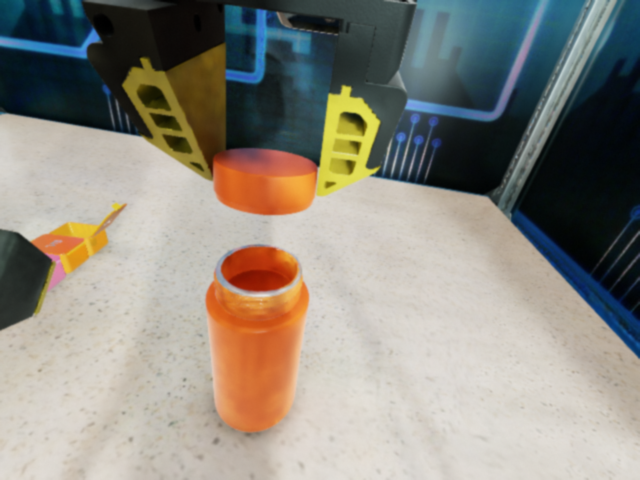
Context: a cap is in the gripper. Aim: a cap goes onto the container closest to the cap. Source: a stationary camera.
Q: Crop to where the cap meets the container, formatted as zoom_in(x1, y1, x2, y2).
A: zoom_in(150, 160, 340, 350)
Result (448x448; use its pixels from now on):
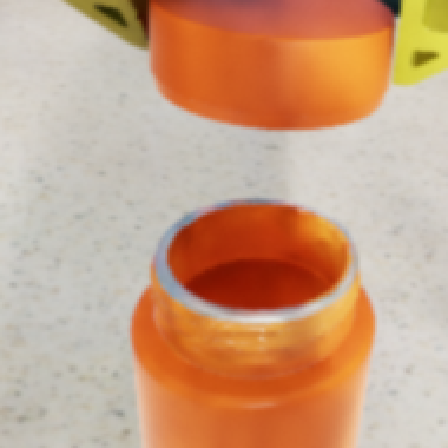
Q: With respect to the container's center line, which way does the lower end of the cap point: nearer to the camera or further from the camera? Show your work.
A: If it were straight, the cap would be seen about 67° from end-on
It's seen about 69° from end-on
Its top leans 69 - 67 = 2° further from the camera, so its lower end points nearer to the camera
So: nearer
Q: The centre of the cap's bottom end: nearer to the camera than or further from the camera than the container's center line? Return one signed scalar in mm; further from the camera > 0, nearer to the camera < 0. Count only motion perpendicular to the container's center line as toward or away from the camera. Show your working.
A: Lower end at [272, 83], container at [259, 251]
Gap along the axis ≈ 25.5 mm
Pushed straight on, it lands at [269, 181]
Its miss has a component of 69.2 px further from the camera
Scale that way ≈ 2.49 px/mm
Offset = 69.2 / 2.49 = 27.8 mm
So: 27.8
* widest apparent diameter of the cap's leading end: 231 px
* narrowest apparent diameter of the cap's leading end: 82 px
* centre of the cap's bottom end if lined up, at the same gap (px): [263, 141]
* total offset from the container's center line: 27.9 mm
